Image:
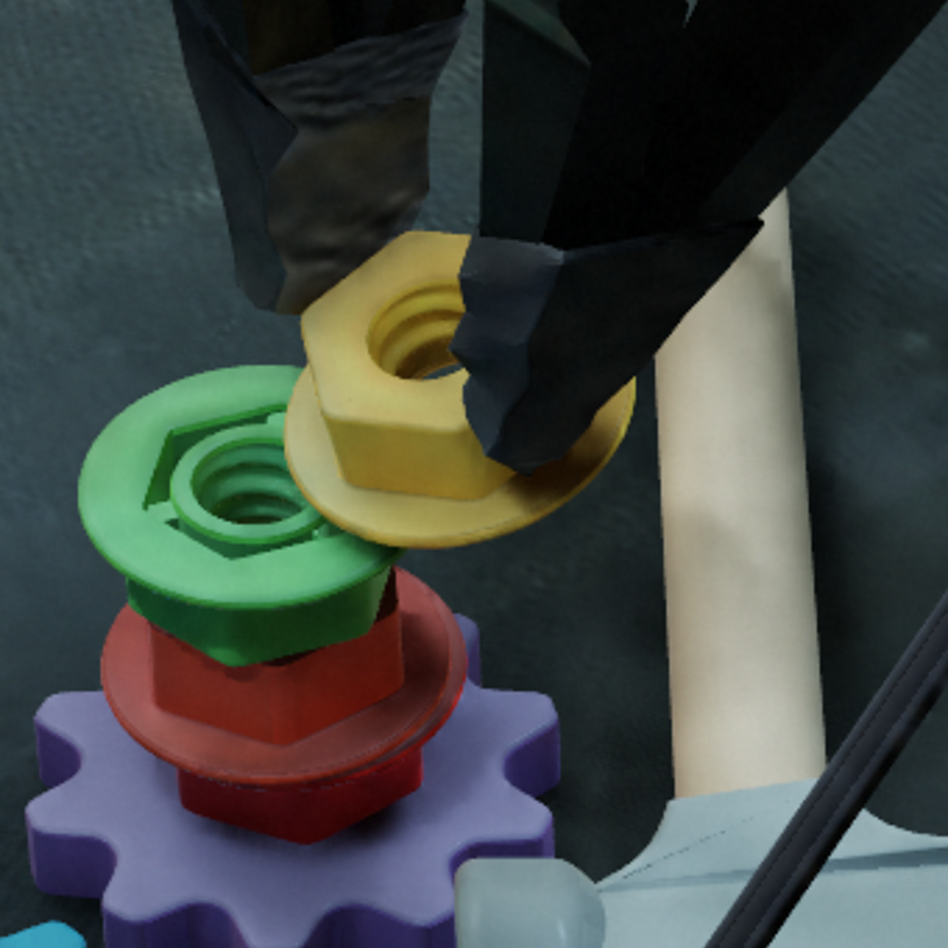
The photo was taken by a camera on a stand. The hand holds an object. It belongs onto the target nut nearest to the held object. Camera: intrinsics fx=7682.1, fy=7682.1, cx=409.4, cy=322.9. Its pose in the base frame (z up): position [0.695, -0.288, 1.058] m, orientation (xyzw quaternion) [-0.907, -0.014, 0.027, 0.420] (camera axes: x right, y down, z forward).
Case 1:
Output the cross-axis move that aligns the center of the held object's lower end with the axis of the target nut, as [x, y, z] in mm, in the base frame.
[-19.8, -1.8, 0.0]
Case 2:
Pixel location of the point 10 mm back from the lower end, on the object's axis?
x=437, y=345
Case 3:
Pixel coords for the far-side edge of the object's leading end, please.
x=448, y=286
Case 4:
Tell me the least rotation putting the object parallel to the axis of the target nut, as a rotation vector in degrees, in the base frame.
[-7, 11, 0]
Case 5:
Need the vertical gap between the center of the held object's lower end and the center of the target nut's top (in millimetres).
6.6
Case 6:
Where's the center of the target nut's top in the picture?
x=256, y=478
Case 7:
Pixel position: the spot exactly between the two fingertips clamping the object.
x=429, y=396
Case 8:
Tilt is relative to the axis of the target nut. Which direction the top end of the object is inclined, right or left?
It is inclined to the left.
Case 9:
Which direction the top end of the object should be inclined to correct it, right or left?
It should be inclined to the right.
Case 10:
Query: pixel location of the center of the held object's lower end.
x=461, y=415
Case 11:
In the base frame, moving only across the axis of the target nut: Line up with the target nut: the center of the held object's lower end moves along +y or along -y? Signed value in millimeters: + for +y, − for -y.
-1.8
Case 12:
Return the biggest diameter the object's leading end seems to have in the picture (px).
360
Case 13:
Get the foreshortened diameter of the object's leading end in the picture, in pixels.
258
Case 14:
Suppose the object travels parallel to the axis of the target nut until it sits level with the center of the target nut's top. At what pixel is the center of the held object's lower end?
x=463, y=466
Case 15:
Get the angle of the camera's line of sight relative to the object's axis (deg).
43.9
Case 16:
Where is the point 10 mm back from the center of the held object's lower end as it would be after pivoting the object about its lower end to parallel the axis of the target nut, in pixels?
x=457, y=335
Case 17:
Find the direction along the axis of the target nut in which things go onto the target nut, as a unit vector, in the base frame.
[0.00, 0.00, -1.00]
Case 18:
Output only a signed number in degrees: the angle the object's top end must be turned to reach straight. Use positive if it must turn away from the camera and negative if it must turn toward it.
6.2
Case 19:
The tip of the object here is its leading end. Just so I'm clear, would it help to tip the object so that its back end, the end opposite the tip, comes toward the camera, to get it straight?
No
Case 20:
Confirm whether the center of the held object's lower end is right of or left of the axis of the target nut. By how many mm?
19.9 mm right
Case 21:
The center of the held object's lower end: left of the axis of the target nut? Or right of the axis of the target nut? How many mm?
19.9 mm right
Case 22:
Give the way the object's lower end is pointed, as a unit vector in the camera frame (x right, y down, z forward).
[0.23, 0.66, 0.71]
